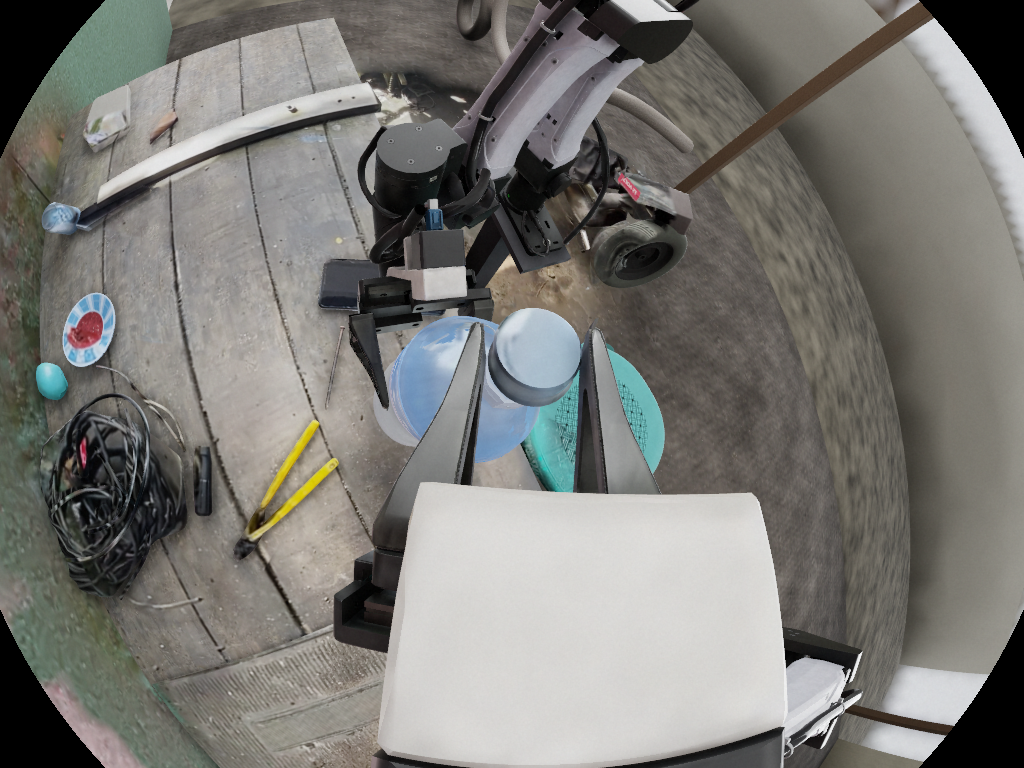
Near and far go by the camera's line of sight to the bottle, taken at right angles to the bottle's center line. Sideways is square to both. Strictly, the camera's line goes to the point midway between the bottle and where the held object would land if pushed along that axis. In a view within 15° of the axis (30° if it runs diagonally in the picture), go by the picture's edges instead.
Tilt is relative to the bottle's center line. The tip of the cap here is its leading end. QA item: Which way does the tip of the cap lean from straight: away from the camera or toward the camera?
The tip leans 8.6° away from the camera.
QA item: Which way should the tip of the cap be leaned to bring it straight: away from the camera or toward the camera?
The tip should be leaned 8.6° toward the camera.
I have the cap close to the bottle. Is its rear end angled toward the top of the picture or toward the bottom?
Top
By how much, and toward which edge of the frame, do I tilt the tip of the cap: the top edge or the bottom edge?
9.8° toward the top edge
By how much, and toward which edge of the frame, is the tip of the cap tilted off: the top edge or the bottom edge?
9.8° toward the bottom edge
